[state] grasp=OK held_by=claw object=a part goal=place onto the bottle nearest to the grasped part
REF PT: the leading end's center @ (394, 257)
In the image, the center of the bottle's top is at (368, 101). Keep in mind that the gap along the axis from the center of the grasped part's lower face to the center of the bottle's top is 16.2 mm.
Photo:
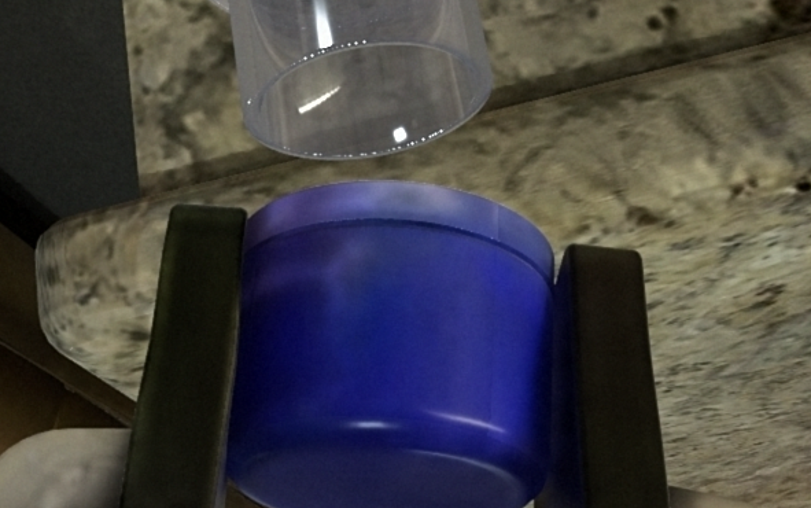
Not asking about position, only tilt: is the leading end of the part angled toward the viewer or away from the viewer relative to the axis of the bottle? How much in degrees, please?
5° away
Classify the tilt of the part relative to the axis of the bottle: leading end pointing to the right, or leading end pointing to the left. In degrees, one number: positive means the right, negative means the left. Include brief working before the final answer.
Leading end at (394, 257)
20 mm back along its center line: (382, 454)
If it were straight, that would be at (427, 458)
The difference has a component of 43.8 px to the left
At about 11.04 px/mm, that's 43.8 / 11.04 = 4.0 mm
Its back end leans asin(4.0 / 20) = 12° that way, so its leading end points to the right
So: 12
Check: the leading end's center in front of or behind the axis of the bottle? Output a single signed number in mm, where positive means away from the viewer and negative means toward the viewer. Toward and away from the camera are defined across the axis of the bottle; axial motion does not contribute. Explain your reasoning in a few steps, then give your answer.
Leading end at (394, 257), bottle at (368, 101)
Gap along the axis ≈ 16.2 mm
Pushed straight on, it lands at (369, 110)
Its miss has a component of 8.5 px away from the viewer
Scale that way ≈ 4.68 px/mm
Offset = 8.5 / 4.68 = 1.8 mm
So: 1.8
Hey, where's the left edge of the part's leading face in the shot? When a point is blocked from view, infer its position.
(238, 254)
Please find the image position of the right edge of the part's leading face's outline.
(554, 259)
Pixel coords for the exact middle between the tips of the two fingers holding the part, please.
(389, 289)
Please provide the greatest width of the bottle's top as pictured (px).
252
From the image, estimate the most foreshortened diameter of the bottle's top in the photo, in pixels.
119
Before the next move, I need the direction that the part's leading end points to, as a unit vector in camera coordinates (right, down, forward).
[0.08, -0.88, 0.47]
